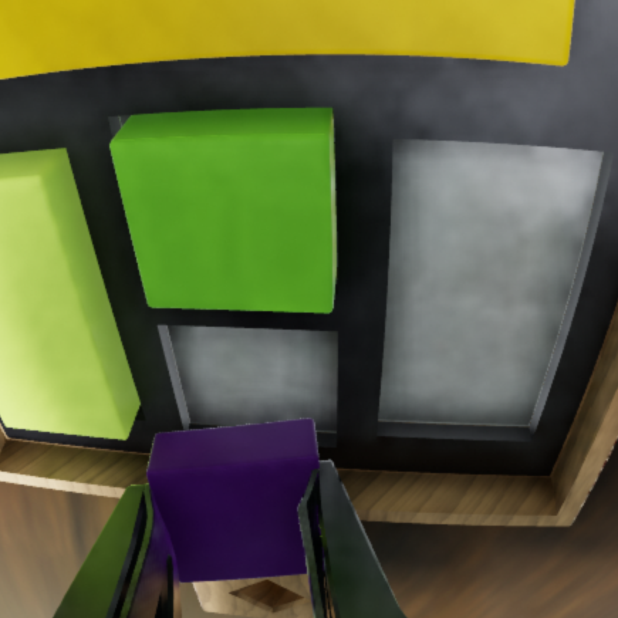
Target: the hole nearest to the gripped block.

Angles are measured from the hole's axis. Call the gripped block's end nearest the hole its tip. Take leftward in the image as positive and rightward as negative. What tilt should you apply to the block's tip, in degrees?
-6°

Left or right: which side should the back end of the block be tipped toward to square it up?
Left

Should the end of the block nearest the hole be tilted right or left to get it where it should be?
right

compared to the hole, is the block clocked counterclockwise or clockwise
counterclockwise

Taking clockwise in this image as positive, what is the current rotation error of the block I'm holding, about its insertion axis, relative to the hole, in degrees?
-4°

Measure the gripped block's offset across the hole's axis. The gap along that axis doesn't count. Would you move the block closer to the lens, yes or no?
Yes

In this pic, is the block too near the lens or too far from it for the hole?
Too far

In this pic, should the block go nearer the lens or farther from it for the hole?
Nearer

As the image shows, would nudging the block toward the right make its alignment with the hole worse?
Yes

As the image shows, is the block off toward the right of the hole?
Yes

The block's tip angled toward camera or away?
away
